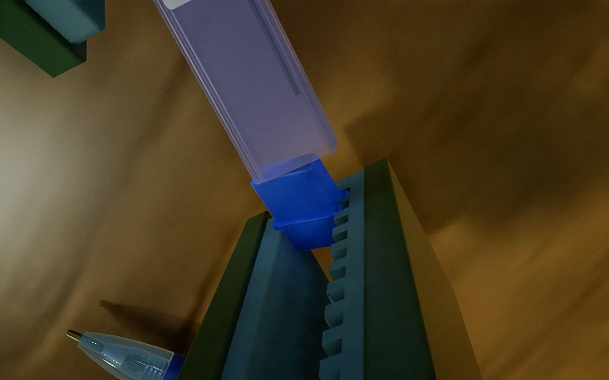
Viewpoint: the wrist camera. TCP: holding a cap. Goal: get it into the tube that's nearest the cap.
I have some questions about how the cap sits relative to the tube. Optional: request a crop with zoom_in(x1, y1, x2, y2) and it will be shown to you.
zoom_in(200, 120, 410, 330)
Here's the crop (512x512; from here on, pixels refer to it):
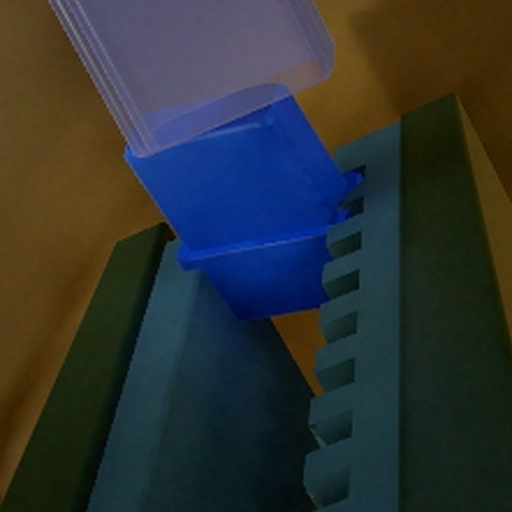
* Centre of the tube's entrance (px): (237, 102)
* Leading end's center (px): (200, 116)
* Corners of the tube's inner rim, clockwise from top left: (156, 126), (326, 51), (323, 78), (146, 154)
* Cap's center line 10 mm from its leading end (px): (288, 250)
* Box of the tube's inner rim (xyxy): [146, 51, 326, 154]
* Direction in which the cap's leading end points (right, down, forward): [-0.46, -0.71, -0.53]
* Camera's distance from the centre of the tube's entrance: 7.7 cm
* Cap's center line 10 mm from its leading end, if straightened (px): (285, 275)
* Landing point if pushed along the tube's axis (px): (193, 102)

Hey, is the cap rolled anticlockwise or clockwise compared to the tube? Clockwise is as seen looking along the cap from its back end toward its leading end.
Anticlockwise

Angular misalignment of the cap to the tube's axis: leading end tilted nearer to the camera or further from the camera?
Nearer

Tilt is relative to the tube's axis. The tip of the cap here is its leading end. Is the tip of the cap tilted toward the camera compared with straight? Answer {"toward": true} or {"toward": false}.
{"toward": true}

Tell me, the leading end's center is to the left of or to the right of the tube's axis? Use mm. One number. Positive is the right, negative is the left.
-1.9

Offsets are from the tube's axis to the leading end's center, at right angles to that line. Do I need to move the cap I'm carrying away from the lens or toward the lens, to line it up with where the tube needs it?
I need to move it toward the lens.

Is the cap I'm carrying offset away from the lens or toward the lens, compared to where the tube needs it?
It's offset away from the lens.

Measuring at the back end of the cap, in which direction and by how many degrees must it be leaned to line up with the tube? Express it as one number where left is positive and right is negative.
+4°

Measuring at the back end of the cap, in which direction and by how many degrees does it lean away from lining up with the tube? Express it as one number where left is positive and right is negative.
-4°

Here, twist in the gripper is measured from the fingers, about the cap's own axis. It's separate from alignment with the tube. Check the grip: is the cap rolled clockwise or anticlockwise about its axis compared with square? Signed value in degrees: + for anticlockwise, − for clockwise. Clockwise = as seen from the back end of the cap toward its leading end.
+18
